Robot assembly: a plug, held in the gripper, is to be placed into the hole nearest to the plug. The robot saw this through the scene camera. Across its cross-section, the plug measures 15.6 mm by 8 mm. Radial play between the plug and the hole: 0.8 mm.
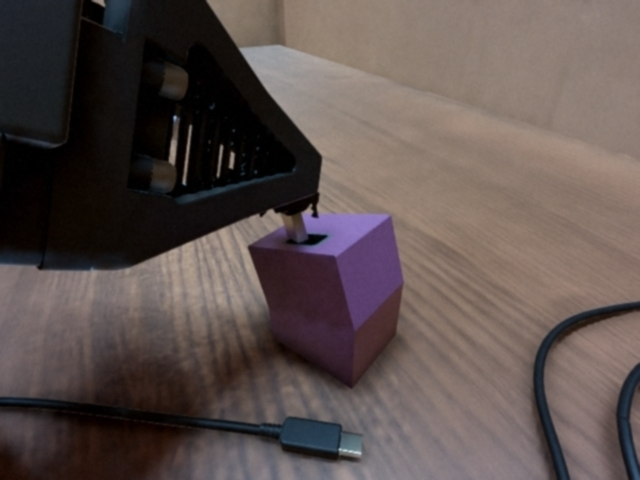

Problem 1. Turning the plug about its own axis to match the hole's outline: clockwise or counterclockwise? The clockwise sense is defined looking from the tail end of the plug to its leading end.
Counterclockwise

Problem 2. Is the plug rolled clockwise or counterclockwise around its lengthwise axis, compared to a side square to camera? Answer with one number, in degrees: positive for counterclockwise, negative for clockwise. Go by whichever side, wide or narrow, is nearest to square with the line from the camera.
18

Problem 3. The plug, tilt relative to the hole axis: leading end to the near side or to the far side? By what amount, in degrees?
0 degrees

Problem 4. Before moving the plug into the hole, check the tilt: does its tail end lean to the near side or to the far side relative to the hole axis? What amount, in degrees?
0 degrees

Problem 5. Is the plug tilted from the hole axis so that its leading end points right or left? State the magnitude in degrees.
0 degrees
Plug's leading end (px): (297, 237)
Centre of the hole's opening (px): (306, 239)
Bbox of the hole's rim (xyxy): [283, 233, 330, 245]
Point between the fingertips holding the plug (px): (296, 174)
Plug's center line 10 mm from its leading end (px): (290, 214)
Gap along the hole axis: 1.4 mm
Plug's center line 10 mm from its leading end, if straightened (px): (290, 214)
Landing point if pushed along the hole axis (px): (298, 240)
